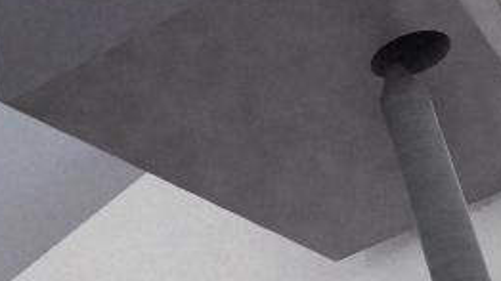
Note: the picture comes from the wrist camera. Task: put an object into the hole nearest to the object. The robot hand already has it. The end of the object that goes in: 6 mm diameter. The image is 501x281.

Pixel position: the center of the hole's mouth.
[410, 55]

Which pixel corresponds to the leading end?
[393, 67]

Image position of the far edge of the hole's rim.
[417, 73]

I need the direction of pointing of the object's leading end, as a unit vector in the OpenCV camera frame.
[-0.21, -0.77, 0.60]

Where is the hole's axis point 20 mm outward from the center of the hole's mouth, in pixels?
[465, 202]

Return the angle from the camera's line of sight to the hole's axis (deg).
61

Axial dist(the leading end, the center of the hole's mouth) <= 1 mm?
yes

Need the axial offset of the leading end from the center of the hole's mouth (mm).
0.8

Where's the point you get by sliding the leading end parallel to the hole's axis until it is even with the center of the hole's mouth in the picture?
[392, 62]

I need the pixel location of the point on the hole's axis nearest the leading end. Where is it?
[412, 60]

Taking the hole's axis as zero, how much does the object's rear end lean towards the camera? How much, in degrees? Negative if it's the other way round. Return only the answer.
7

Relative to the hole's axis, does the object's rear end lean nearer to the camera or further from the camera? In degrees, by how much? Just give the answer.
7° nearer

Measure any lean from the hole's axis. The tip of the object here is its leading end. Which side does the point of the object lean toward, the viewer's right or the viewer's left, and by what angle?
The viewer's right, 2°

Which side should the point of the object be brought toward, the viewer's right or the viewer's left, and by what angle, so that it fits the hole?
The viewer's left, 2°

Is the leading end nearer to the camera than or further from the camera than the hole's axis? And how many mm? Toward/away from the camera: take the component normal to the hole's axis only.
0.0 mm

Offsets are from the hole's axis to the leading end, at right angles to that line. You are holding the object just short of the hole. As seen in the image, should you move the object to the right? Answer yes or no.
Yes

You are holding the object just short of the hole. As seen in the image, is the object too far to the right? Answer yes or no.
No

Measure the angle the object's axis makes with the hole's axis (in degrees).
7
